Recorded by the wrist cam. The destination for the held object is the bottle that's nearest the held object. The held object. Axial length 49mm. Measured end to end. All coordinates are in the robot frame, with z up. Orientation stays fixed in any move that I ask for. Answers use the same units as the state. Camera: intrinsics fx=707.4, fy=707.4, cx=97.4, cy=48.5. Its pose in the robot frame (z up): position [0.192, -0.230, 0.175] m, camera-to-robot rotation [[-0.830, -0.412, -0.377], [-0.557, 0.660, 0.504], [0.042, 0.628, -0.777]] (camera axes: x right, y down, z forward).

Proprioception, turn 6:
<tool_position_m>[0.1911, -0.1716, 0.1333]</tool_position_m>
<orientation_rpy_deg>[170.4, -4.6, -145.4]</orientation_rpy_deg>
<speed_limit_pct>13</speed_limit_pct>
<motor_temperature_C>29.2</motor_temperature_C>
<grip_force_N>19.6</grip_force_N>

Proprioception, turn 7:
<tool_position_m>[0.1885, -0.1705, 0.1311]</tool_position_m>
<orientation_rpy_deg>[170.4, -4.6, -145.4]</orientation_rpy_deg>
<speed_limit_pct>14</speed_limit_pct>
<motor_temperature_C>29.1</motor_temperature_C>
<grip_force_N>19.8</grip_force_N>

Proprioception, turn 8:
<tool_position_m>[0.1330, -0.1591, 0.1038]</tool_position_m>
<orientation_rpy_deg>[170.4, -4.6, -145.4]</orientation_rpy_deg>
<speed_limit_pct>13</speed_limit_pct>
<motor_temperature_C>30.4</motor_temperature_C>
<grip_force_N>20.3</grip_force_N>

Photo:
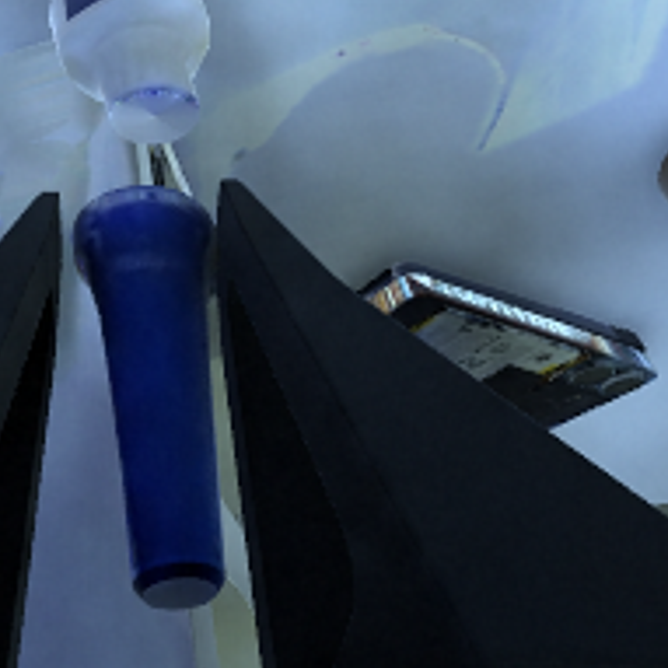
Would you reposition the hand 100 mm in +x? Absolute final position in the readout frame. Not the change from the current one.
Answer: [0.2330, -0.1591, 0.1038]
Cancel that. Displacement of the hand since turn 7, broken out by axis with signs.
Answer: [-0.0555, 0.0114, -0.0273]
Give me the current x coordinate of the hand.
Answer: 0.1330 m
